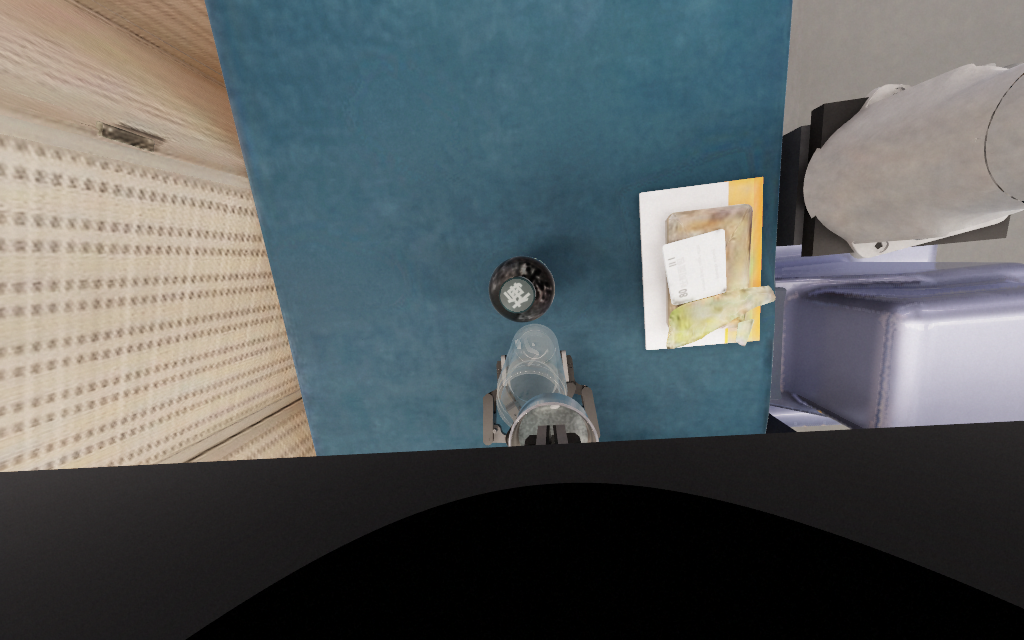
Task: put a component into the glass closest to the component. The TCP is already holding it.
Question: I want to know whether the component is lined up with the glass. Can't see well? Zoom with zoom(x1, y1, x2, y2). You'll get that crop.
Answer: zoom(470, 280, 660, 470)
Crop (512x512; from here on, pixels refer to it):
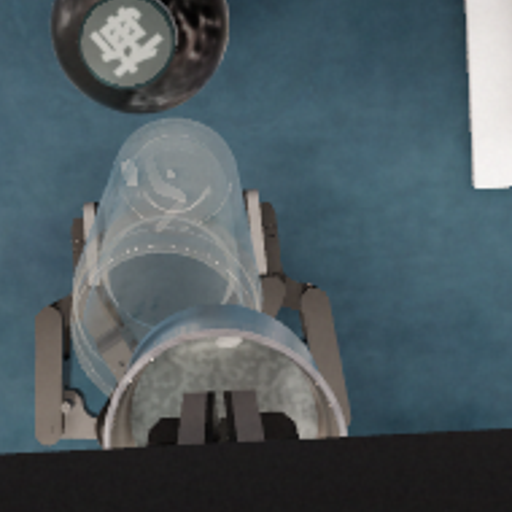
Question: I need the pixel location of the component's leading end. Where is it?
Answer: (222, 401)
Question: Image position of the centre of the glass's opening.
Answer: (164, 331)
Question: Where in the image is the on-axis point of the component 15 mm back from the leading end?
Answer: (223, 432)
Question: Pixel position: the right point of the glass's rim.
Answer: (248, 335)
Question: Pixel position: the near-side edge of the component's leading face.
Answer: (224, 303)
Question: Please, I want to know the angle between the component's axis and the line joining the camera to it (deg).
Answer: 25 degrees
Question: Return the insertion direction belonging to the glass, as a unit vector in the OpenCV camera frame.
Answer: [0.10, -0.19, 0.98]
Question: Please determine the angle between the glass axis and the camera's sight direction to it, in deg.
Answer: 27 degrees
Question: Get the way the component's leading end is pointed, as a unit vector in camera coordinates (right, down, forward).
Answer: [0.11, -0.09, 0.99]
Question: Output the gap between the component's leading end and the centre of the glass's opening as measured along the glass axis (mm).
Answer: 70.6 mm
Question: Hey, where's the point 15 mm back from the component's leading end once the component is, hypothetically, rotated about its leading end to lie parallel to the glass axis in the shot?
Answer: (224, 439)
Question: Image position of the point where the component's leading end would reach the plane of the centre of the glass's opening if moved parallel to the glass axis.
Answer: (214, 281)
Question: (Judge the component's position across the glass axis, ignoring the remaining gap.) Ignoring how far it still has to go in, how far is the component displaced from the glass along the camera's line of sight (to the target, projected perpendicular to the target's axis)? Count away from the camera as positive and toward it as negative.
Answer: -18.0 mm
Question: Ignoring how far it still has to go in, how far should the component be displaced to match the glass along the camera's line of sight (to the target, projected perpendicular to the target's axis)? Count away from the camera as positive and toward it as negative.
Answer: +18.0 mm
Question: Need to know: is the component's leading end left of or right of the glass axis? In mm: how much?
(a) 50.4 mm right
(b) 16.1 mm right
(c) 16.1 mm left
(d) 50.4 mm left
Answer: b
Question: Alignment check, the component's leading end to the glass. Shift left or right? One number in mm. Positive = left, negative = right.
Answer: 16.1
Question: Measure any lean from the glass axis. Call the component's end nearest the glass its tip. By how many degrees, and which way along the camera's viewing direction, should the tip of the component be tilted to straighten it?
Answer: 6° toward the camera
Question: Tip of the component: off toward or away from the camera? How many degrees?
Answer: Away, 6°
